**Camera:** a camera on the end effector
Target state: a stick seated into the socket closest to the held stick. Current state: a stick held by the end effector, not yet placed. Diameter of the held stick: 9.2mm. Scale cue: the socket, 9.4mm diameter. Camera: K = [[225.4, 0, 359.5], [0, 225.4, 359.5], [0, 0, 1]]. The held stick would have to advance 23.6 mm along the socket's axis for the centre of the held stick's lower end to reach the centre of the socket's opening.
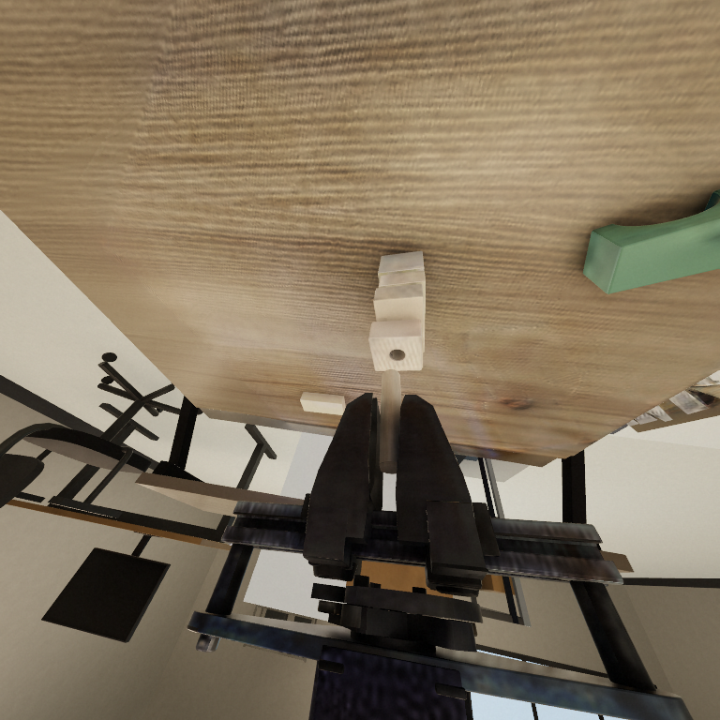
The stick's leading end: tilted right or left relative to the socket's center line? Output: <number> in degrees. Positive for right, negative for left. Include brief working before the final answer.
Leading end at (391, 375)
30 mm back along its center line: (390, 425)
If it were straight, that would be at (387, 429)
The difference has a component of 3.4 px right
At about 2.42 px/mm, that's 3.4 / 2.42 = 1.4 mm
Its tail end leans asin(1.4 / 30) = 3° that way, so its leading end points left
So: -3

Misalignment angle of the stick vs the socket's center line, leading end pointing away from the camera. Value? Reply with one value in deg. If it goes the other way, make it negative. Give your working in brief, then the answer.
If it were straight, the stick would be seen about 50° from end-on
It's seen about 43° from end-on
Its tail end leans 50 - 43 = 7° closer to the camera, so its leading end points farther from the camera
So: 7

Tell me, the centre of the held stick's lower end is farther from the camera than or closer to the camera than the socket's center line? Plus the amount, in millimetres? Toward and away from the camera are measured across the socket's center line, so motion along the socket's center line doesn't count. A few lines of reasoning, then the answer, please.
Leading end at (391, 375), socket at (397, 355)
Gap along the axis ≈ 23.6 mm
Pushed straight in, it lands at (393, 344)
Its miss has a component of 10.4 px closer to the camera
Scale that way ≈ 1.21 px/mm
Offset = 10.4 / 1.21 = 8.6 mm
So: 8.6 mm closer
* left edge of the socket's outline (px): (389, 355)
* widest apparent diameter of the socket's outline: 16 px
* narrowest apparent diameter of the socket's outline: 11 px
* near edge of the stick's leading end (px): (391, 368)
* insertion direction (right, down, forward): [0.15, -0.72, 0.68]
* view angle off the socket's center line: 45 degrees
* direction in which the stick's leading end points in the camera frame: [0.11, -0.63, 0.77]
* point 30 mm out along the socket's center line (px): (395, 396)
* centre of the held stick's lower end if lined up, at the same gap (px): (395, 386)
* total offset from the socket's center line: 9.0 mm
